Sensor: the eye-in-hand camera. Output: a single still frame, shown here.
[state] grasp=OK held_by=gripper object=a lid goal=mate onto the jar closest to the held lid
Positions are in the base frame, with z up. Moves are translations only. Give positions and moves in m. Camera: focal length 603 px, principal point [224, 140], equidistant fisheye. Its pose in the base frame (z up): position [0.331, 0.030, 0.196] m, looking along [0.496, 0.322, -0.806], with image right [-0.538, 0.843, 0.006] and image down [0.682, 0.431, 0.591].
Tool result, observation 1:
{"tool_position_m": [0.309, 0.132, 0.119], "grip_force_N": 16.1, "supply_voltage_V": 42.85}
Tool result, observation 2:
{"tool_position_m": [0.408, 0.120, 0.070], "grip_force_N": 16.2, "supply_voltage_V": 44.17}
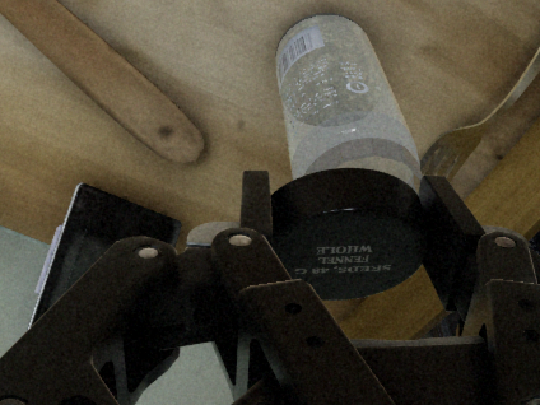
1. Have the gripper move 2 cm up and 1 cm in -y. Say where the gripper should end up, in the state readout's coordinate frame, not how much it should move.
[0.408, 0.110, 0.090]
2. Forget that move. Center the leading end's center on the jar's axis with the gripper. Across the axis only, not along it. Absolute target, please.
[0.411, 0.138, 0.070]
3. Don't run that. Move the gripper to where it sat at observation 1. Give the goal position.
[0.309, 0.132, 0.119]
